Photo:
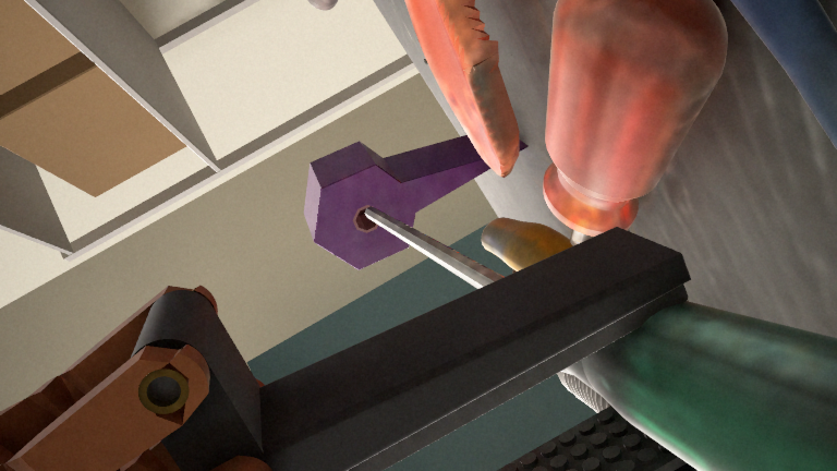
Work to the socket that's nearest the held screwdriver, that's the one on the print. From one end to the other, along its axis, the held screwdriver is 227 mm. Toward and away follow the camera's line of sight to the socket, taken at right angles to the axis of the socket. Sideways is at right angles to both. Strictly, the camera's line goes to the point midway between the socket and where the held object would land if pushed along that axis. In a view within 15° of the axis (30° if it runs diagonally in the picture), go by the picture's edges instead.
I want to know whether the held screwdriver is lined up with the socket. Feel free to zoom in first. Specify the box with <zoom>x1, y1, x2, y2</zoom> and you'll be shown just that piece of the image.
<zoom>300, 140, 430, 270</zoom>
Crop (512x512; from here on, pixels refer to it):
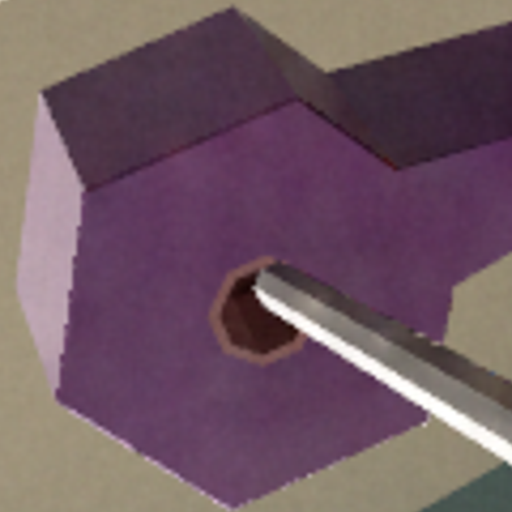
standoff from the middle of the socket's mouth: 12.1 mm

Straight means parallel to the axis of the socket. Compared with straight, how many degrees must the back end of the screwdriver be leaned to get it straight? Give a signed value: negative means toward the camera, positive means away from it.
+11°

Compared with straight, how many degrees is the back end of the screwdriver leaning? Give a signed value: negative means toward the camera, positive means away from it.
-11°

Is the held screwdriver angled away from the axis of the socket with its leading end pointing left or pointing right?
left
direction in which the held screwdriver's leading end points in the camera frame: [-0.34, -0.16, 0.93]
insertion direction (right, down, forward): [-0.27, -0.40, 0.88]
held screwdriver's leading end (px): [277, 285]
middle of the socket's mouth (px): [264, 311]
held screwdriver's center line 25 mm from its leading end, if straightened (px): [336, 387]

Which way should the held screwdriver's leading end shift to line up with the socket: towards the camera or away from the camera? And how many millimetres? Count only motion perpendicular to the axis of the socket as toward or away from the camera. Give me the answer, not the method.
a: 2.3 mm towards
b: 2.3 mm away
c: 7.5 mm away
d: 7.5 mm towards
c

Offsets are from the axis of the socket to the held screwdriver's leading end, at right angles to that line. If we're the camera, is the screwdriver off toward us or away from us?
toward us
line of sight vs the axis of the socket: 26°
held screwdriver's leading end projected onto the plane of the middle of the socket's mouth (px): [252, 241]
